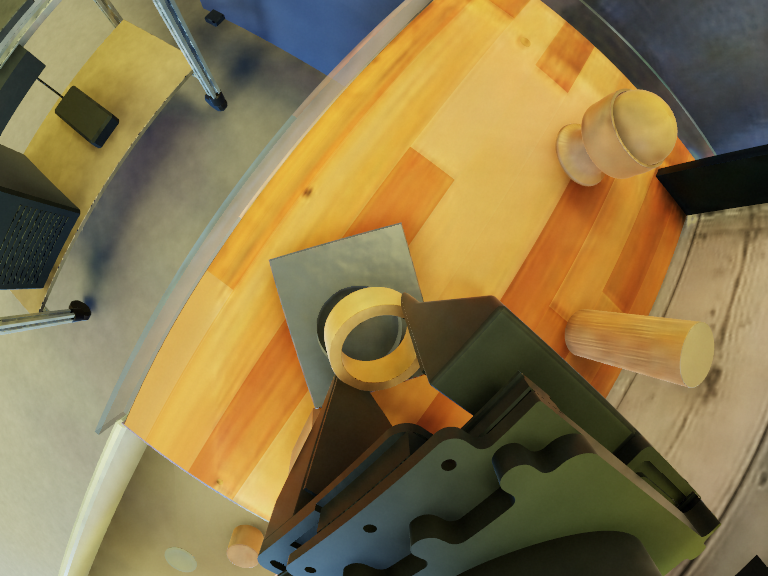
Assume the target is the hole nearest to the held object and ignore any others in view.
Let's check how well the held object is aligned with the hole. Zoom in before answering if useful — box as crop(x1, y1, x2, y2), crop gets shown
crop(260, 230, 440, 410)
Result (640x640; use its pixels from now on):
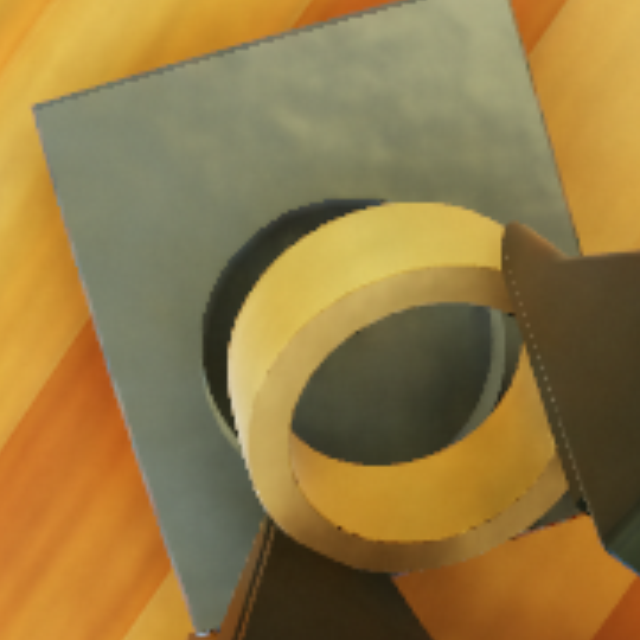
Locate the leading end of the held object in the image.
[397, 357]
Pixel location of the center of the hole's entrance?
[353, 351]
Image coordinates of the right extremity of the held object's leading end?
[557, 343]
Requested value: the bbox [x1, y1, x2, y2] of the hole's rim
[199, 197, 505, 501]
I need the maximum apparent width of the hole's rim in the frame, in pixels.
306 px
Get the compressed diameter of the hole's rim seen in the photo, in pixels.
301 px
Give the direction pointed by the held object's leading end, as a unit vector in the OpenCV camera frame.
[-0.27, -0.41, 0.87]
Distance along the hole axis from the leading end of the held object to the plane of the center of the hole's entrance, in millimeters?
Hard to tell when looking along the axis: probably 17 to 36 mm. A side view would help.
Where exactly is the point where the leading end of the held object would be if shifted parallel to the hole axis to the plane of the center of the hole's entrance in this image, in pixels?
[377, 336]
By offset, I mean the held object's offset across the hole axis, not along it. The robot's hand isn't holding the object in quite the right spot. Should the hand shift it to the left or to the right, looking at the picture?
It should shift it to the left.
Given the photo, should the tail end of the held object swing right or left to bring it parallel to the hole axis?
left
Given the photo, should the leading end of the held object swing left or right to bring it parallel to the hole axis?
right
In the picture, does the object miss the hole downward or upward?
It misses upward in the picture.
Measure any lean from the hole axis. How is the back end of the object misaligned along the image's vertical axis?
Tilted down
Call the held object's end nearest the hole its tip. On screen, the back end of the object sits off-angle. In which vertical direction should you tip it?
Up
